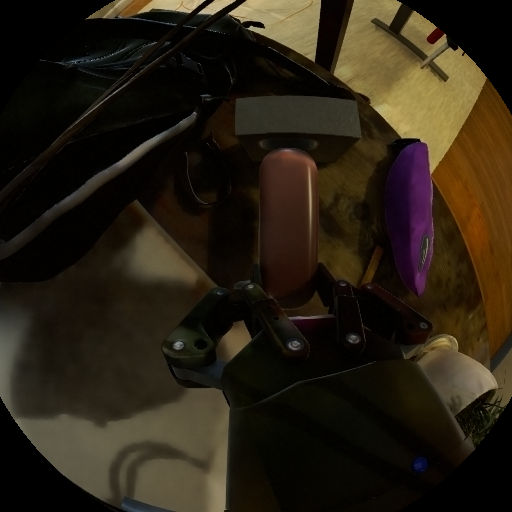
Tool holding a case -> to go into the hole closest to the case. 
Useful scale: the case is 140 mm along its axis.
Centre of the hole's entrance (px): [288, 144]
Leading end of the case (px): [287, 150]
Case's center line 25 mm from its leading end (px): [288, 176]
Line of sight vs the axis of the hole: 71 degrees
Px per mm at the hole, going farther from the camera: 0.3
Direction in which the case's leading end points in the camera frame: [0.01, -1.00, -0.10]
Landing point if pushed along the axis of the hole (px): [287, 139]

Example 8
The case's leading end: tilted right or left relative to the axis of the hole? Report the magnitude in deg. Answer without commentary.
0 degrees

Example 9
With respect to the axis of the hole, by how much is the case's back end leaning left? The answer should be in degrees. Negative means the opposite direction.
0

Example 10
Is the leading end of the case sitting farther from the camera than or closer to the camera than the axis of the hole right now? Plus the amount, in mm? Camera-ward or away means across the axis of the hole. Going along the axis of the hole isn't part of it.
Hard to tell from this view: somewhere between 25 mm closer and 11 mm closer. I'd look again from closer, or from another side.

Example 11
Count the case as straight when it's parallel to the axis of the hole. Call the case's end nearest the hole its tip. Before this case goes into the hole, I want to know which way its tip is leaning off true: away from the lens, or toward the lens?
Away from the lens

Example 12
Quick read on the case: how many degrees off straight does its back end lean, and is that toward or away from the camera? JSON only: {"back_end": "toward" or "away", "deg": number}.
{"back_end": "toward", "deg": 7}

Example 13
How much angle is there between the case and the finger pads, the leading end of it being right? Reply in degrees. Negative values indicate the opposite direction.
1
